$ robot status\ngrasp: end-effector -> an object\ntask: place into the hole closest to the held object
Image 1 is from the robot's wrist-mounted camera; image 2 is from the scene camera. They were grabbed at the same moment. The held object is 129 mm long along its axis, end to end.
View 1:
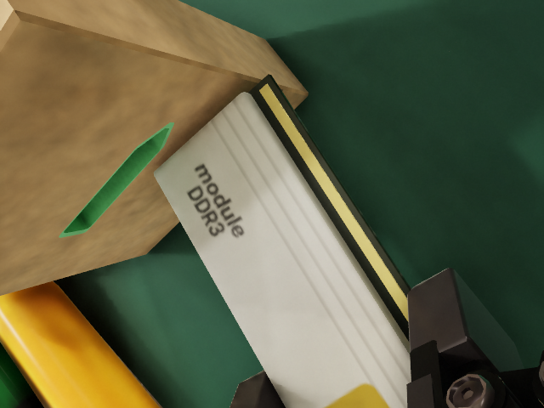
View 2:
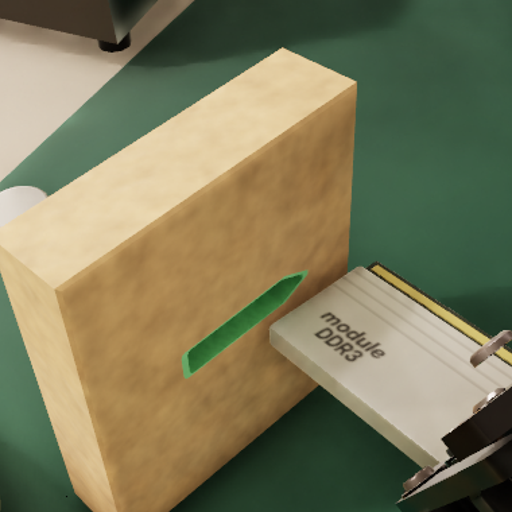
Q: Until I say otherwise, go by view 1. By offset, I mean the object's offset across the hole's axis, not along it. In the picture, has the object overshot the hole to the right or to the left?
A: It has overshot to the right.

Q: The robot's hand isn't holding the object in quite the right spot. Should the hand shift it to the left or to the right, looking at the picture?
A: It should shift it to the left.

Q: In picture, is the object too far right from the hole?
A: Yes

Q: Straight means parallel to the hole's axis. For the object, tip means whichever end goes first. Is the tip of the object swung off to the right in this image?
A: Yes.

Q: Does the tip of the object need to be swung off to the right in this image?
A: No.

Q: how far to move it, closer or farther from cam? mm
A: farther, 3.5 mm
